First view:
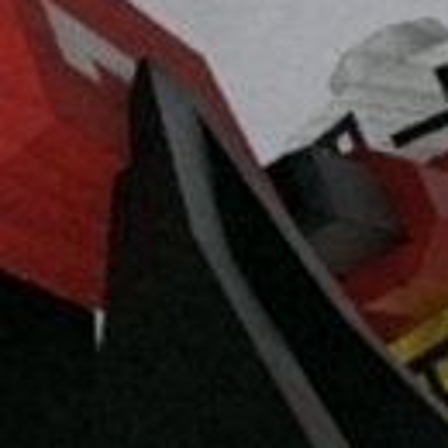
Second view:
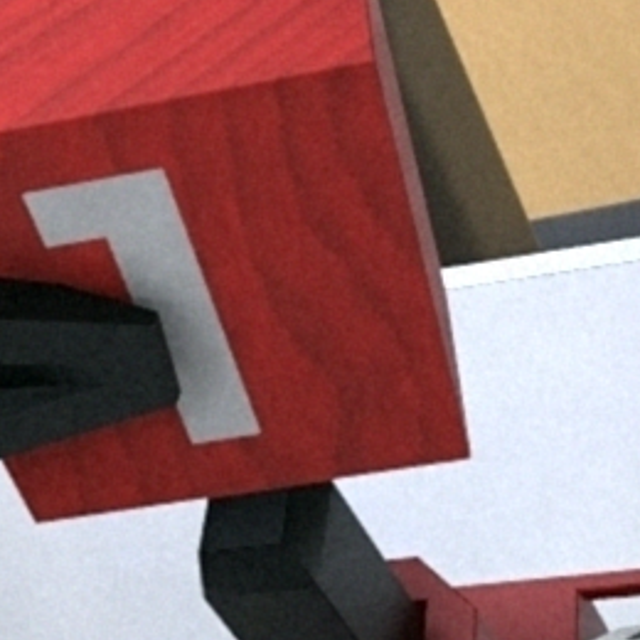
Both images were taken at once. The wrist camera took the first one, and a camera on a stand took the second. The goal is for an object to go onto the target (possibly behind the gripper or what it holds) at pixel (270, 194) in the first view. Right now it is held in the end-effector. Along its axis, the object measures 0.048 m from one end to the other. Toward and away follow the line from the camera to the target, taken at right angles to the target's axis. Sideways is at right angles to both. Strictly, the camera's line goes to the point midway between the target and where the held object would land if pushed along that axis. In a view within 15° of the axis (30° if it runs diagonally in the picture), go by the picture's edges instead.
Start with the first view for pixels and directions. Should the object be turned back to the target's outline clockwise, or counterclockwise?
clockwise
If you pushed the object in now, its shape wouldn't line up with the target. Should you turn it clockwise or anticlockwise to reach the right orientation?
Turn it clockwise.
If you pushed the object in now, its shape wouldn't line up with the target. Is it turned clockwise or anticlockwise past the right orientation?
It's turned anticlockwise past it.
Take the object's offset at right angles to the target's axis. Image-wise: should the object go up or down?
Up
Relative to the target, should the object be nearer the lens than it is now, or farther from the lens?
Nearer
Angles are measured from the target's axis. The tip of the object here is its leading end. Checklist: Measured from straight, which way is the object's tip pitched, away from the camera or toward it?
The tip is pitched 7° toward the camera.
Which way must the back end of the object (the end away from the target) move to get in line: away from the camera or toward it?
Toward it
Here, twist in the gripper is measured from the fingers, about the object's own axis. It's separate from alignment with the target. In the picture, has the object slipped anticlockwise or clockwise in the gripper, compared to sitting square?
anticlockwise
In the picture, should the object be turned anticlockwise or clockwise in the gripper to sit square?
clockwise
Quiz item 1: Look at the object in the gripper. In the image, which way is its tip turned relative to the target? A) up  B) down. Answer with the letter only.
B
